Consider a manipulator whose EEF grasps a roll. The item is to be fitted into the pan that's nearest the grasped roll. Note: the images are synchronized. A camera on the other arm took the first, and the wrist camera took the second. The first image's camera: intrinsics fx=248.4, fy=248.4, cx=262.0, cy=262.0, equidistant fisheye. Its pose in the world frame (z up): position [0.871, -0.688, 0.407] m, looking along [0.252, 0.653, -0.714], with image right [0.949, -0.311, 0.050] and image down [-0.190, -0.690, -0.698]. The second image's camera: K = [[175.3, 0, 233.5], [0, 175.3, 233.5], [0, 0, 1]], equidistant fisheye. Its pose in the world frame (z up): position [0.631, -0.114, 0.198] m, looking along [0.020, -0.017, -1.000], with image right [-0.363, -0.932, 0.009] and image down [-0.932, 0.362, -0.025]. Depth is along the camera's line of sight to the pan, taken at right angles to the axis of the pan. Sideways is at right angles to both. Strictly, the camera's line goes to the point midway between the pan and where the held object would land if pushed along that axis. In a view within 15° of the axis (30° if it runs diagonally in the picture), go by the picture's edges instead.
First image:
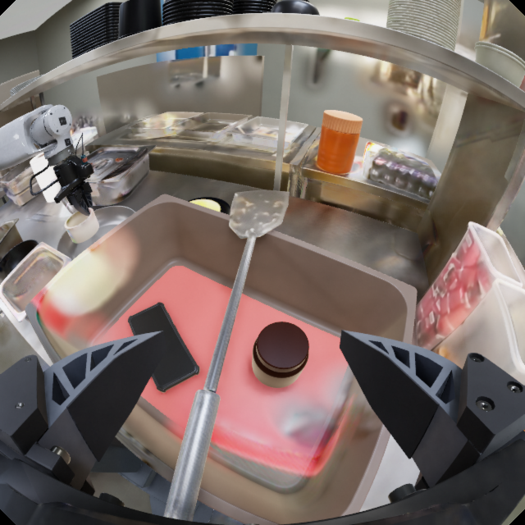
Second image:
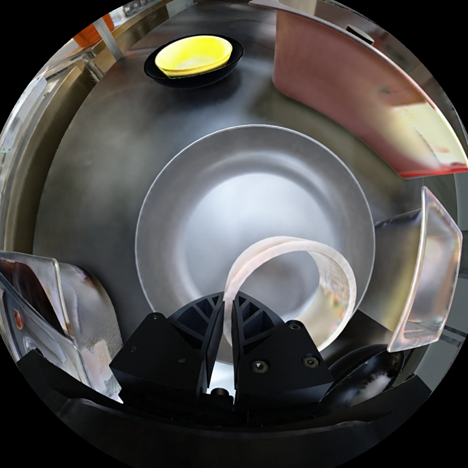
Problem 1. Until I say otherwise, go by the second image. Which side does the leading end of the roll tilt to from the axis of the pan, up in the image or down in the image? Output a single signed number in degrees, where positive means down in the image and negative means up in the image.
-3
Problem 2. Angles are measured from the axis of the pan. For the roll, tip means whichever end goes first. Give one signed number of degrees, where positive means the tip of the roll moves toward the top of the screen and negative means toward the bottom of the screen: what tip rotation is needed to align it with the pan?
-3
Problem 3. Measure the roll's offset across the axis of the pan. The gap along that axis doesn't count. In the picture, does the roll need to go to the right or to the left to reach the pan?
It needs to go to the left.
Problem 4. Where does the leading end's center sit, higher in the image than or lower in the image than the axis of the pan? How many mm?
lower, 31.3 mm
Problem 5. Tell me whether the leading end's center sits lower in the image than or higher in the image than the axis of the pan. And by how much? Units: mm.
lower, 31.3 mm
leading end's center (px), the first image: (85, 232)
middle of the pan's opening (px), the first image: (95, 232)
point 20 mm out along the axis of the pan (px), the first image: (93, 226)
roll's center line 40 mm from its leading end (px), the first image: (79, 220)
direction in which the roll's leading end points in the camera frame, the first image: [0.01, 0.71, 0.71]
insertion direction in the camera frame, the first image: [-0.05, 0.70, 0.71]
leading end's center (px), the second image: (278, 287)
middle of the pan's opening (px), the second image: (270, 250)
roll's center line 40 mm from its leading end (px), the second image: (293, 307)
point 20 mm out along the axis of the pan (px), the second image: (275, 252)
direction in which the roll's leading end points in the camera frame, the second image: [0.00, -0.03, 1.00]
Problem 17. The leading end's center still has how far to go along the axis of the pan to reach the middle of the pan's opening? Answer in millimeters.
Can't tell exactly at this size: about 0 to 14 mm. A closer look would settle it.
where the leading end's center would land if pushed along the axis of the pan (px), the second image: (277, 286)
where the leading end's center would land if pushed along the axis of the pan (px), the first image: (86, 233)
